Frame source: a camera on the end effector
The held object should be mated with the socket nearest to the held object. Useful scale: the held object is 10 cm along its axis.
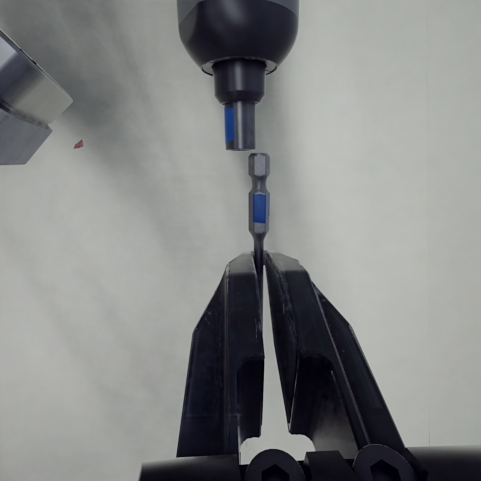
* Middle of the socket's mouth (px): [240, 150]
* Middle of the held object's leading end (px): [259, 153]
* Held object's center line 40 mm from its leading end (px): [258, 270]
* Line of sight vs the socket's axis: 89°
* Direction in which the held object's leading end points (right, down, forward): [-0.01, -0.97, -0.24]
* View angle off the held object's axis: 88°
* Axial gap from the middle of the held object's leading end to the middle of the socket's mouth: 1.1 mm
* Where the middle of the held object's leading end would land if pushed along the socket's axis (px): [259, 149]
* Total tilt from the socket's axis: 1°
